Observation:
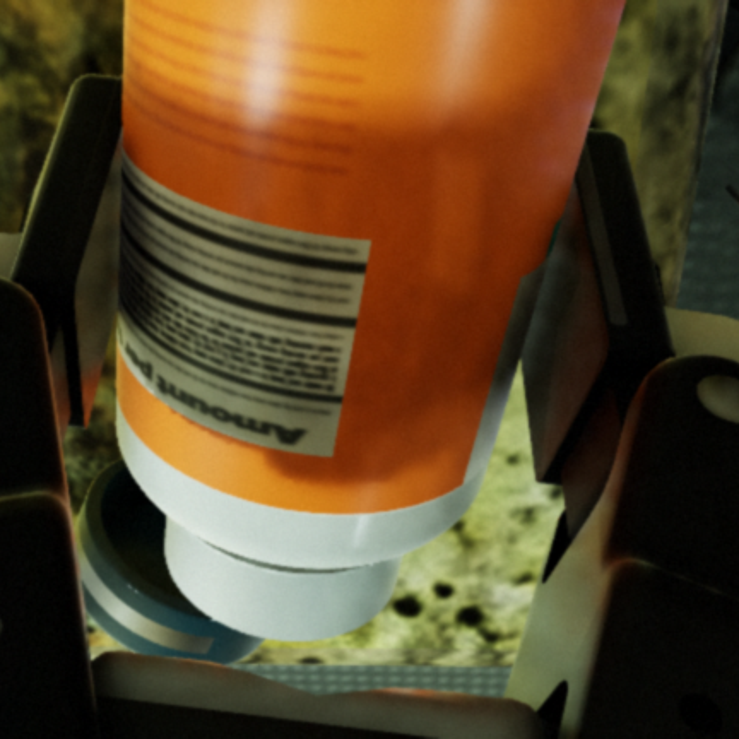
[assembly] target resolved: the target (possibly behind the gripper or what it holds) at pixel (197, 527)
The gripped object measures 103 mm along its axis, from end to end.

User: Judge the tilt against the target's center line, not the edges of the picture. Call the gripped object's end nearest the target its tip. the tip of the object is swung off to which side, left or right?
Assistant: right

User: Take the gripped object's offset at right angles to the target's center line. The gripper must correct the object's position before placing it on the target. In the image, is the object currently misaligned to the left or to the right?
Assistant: To the right

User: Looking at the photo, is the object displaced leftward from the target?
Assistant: No

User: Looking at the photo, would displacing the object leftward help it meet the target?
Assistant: Yes

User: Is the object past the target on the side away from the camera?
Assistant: No

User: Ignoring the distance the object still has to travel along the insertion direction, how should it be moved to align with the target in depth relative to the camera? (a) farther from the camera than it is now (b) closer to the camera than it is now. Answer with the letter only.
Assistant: a

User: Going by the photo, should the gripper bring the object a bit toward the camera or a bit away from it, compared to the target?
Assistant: A bit away from the camera, 16.7 mm.
